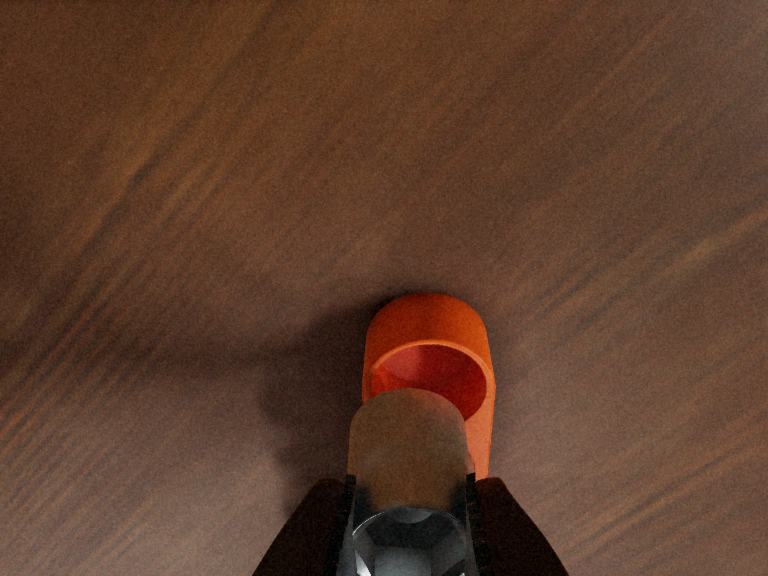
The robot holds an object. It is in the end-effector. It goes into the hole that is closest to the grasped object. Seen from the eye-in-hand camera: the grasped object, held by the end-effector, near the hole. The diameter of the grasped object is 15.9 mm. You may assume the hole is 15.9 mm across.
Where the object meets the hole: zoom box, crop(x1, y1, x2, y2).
crop(190, 186, 580, 576)
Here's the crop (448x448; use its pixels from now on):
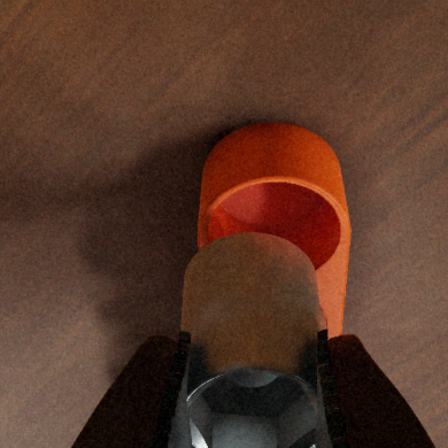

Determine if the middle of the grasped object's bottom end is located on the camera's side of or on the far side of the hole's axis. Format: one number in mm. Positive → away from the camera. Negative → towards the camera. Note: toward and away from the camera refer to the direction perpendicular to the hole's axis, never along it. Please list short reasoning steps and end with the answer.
Leading end at (250, 280), hole at (274, 233)
Gap along the axis ≈ 4.9 mm
Pushed straight in, it lands at (249, 252)
Its miss has a component of 17.8 px away from the camera
Scale that way ≈ 6.03 px/mm
Offset = 17.8 / 6.03 = 3.0 mm
Final answer: 3.0

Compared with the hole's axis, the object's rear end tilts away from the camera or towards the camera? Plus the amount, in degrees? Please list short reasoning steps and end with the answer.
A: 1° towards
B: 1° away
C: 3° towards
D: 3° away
Leading end at (250, 280)
20 mm back along its center line: (254, 415)
If it were straight, that would be at (252, 421)
The difference has a component of 6.0 px towards the camera
At about 6.22 px/mm, that's 6.0 / 6.22 = 1.0 mm
Its rear end leans asin(1.0 / 20) = 3° that way, so its leading end points away from the camera
Final answer: C

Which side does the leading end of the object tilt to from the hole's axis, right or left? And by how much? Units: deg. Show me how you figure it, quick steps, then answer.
Leading end at (250, 280)
20 mm back along its center line: (254, 415)
If it were straight, that would be at (252, 421)
The difference has a component of 2.5 px right
At about 9.84 px/mm, that's 2.5 / 9.84 = 0.3 mm
Its rear end leans asin(0.3 / 20) = 1° that way, so its leading end points left
Final answer: 1° left
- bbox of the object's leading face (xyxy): [184, 229, 316, 328]
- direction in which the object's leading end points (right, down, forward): [0.00, -0.54, 0.84]
